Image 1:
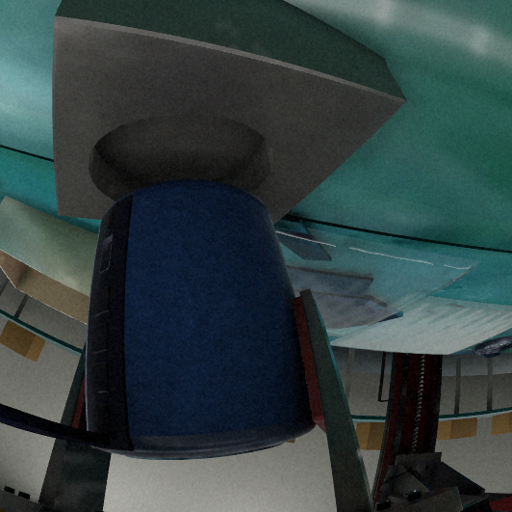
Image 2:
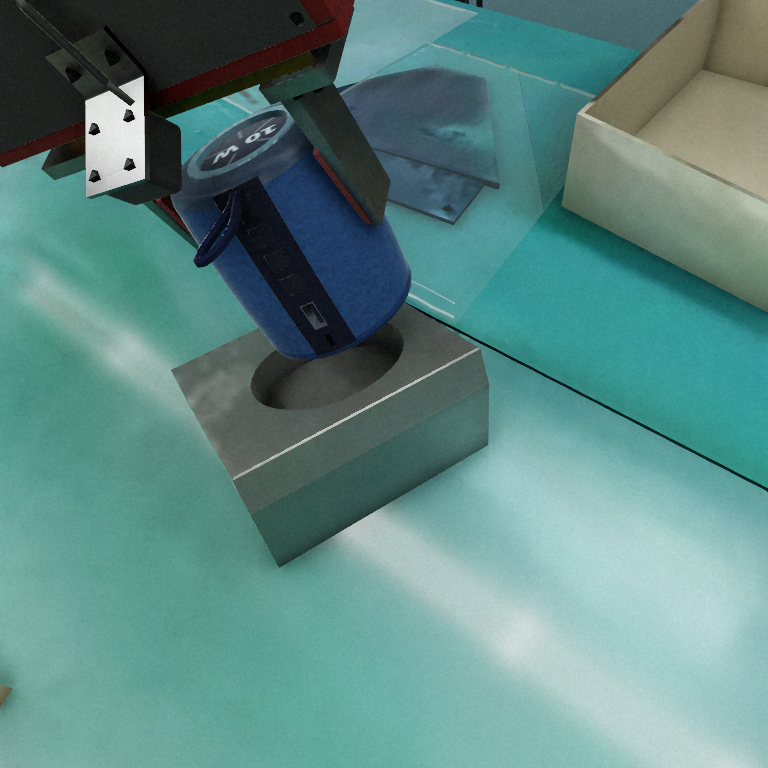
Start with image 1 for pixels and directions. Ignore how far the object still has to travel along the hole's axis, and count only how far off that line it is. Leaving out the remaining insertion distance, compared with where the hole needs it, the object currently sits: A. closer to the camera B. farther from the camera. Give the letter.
B
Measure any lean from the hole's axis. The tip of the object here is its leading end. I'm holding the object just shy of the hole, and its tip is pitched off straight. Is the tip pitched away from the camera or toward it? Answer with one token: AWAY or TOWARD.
AWAY
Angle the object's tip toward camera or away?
toward
